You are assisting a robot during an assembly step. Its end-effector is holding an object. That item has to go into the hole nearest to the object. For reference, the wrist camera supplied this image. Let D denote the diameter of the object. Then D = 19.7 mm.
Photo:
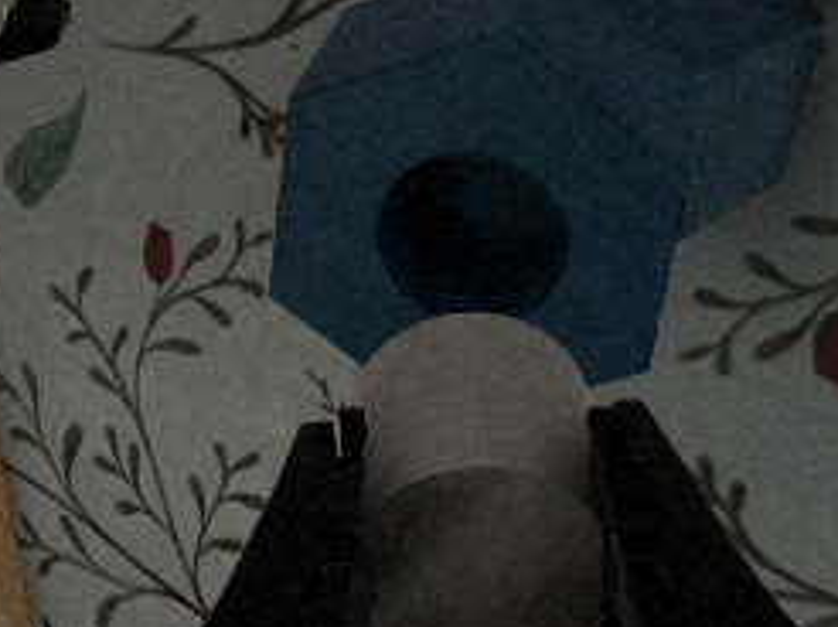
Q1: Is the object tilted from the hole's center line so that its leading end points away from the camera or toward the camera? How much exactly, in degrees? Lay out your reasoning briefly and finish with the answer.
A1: If it were straight, the object would be seen about 37° from end-on
It's seen about 34° from end-on
Its tail end leans 37 - 34 = 3° toward the camera, so its leading end points away from the camera
Answer: Away, 3 deg
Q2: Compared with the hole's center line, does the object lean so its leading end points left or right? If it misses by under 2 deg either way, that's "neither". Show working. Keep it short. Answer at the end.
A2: Leading end at (469, 416)
20 mm back along its center line: (477, 580)
If it were straight, that would be at (425, 585)
The difference has a component of 48.9 px right
At about 14.21 px/mm, that's 48.9 / 14.21 = 3.4 mm
Its tail end leans asin(3.4 / 20) = 10° that way, so its leading end points left
Answer: Left
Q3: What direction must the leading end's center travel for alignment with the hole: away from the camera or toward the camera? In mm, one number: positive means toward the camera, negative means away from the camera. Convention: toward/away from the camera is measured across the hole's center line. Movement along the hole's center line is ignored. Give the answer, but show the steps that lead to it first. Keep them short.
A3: Leading end at (469, 416), hole at (471, 240)
Gap along the axis ≈ 38.2 mm
Pushed straight in, it lands at (527, 197)
Its miss has a component of 56.3 px toward the camera
Scale that way ≈ 8.35 px/mm
Offset = 56.3 / 8.35 = 6.7 mm
Answer: -6.7
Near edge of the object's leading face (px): (499, 313)
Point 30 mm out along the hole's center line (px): (418, 407)
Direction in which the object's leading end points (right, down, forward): [-0.07, -0.35, 0.94]
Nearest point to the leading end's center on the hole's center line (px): (400, 465)
